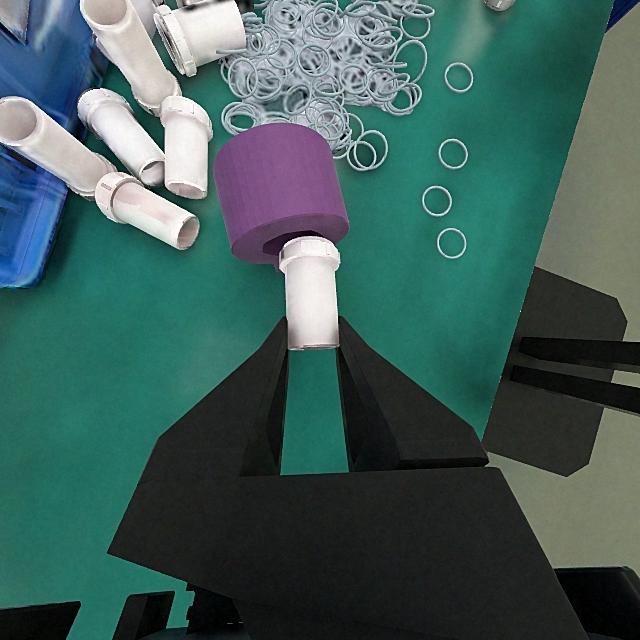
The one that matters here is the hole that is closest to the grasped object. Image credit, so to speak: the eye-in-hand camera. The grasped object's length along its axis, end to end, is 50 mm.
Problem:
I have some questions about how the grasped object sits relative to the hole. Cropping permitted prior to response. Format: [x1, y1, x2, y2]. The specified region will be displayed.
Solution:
[180, 170, 380, 370]
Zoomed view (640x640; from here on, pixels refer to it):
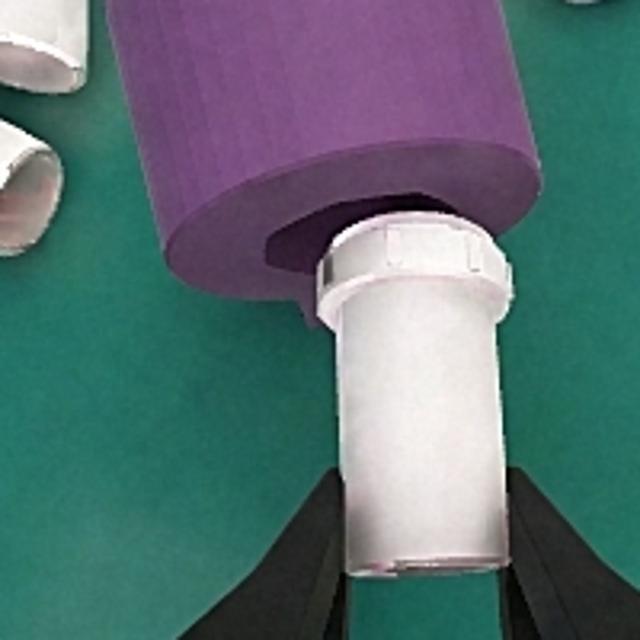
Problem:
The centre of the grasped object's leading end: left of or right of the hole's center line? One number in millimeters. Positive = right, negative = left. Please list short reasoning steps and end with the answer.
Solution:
Leading end at (411, 253), hole at (360, 237)
Gap along the axis ≈ 4.1 mm
Pushed straight in, it lands at (405, 228)
Its miss has a component of 46.4 px right
Scale that way ≈ 6.29 px/mm
Offset = 46.4 / 6.29 = 7.4 mm
Answer: 7.4
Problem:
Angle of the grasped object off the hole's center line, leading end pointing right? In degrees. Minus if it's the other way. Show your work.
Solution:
Leading end at (411, 253)
50 mm back along its center line: (428, 567)
If it were straight, that would be at (485, 558)
The difference has a component of 57.7 px left
At about 6.53 px/mm, that's 57.7 / 6.53 = 8.8 mm
Its tail end leans asin(8.8 / 50) = 10° that way, so its leading end points right
Answer: 10
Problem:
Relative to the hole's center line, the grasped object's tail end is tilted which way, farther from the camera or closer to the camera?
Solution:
Closer
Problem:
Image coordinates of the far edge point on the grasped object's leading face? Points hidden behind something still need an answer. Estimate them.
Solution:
(415, 289)
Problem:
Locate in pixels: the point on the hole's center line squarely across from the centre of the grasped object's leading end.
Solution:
(366, 263)
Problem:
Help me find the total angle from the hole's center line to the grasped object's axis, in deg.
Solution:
14°
